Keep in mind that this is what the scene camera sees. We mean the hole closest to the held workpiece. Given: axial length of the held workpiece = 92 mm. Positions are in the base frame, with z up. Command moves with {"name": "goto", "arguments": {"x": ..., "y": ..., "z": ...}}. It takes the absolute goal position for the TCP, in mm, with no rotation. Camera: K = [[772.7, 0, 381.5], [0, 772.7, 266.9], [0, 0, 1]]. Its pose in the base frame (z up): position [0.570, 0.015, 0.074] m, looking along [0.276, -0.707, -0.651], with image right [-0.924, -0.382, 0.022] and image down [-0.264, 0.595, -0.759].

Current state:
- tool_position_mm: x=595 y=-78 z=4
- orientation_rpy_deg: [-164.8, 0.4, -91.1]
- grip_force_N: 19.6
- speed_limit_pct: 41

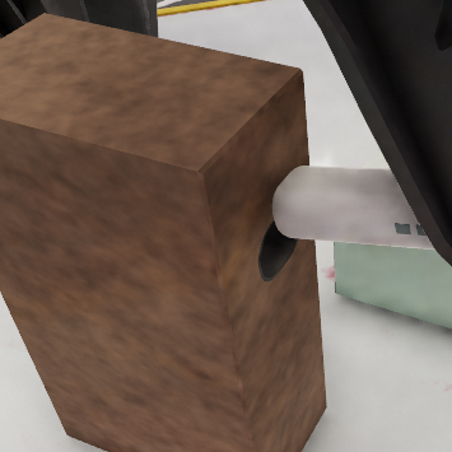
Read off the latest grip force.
19.6 N
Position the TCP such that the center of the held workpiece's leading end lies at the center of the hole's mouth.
{"name": "goto", "arguments": {"x": 597, "y": -78, "z": -6}}
